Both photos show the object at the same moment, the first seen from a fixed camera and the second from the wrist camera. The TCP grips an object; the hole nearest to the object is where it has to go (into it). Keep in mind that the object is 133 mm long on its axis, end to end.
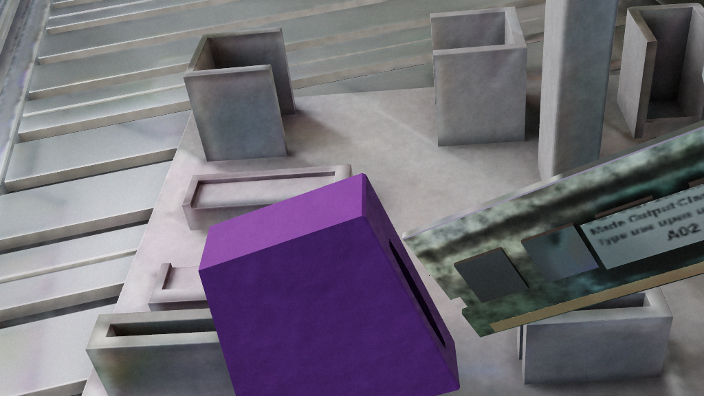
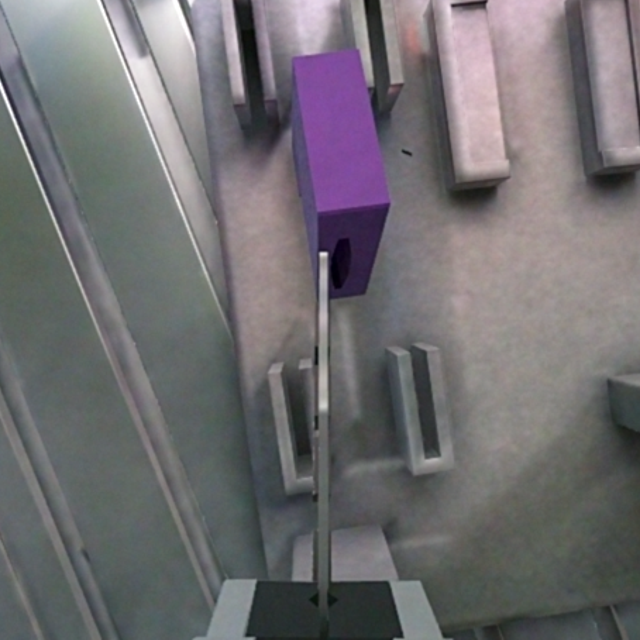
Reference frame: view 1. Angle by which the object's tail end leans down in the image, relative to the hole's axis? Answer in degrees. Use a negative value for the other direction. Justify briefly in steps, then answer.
Leading end at (443, 287)
50 mm back along its center line: (701, 203)
If it were straight, that would be at (701, 210)
The difference has a component of 6.4 px up in the image
At about 5.74 px/mm, that's 6.4 / 5.74 = 1.1 mm
Its tail end leans asin(1.1 / 50) = 1° that way, so its leading end points down in the image
So: -1

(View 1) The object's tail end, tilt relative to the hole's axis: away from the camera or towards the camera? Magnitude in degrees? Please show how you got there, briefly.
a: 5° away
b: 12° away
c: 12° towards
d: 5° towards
If it were straight, the object would be seen about 79° from end-on
It's seen about 67° from end-on
Its tail end leans 79 - 67 = 12° towards the camera, so its leading end points away from the camera
So: c

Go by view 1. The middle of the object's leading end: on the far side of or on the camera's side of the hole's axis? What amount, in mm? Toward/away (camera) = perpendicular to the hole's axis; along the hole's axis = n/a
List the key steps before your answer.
View 1: leading end at (443, 287), hole at (418, 296)
View 2: leading end at (322, 290), hole at (340, 266)
Let g be the gap along the axis, d the offset away from view 1's camera, and s the offset downward in view 1
s ≈ -0.4 mm
In view 1 it looks 5.2 mm out along the axis: 0.98 g + 0.22 d = 5.2
In view 2 it looks -4.8 mm across the axis (right is positive): 0.65 d - 0.76 s = -4.8
Solving: g = 7.1 mm, d = -7.9 mm
So: 7.9 mm to the camera's side
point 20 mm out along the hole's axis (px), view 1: (510, 269)
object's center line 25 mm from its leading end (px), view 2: (322, 400)
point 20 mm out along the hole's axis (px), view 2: (354, 349)
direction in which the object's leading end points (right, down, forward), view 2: [0.01, -0.89, 0.45]
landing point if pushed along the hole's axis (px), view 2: (317, 261)
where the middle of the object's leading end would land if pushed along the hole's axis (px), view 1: (410, 297)

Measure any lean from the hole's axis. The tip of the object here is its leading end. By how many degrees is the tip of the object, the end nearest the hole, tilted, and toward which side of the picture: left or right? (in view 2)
8° to the right

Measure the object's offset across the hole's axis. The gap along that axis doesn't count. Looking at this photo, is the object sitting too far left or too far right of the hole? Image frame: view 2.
It's sitting too far left.

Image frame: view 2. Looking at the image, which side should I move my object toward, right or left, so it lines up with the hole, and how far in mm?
Right, 4.9 mm
